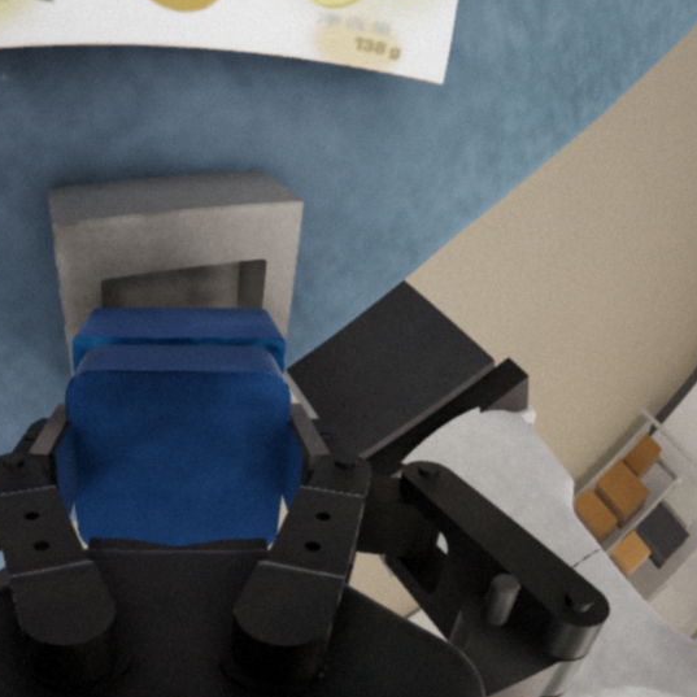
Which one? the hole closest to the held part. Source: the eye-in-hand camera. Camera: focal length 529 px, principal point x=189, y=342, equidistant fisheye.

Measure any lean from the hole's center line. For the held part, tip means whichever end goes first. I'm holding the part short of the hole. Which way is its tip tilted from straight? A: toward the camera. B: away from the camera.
B
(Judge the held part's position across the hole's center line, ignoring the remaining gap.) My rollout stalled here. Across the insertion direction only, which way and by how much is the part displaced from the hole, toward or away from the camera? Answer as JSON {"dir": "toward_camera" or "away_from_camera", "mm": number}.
{"dir": "away_from_camera", "mm": 5}
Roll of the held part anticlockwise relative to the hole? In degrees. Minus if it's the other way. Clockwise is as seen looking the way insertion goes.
-3
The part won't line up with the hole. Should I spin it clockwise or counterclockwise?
Spin it 3° counterclockwise.
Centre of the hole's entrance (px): x=185, y=339
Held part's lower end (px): x=179, y=391
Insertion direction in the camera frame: [-0.28, -0.56, 0.78]
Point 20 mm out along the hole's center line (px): x=200, y=369
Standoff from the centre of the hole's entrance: 21 mm
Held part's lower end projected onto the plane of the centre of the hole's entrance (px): x=165, y=358
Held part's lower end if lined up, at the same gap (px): x=201, y=370
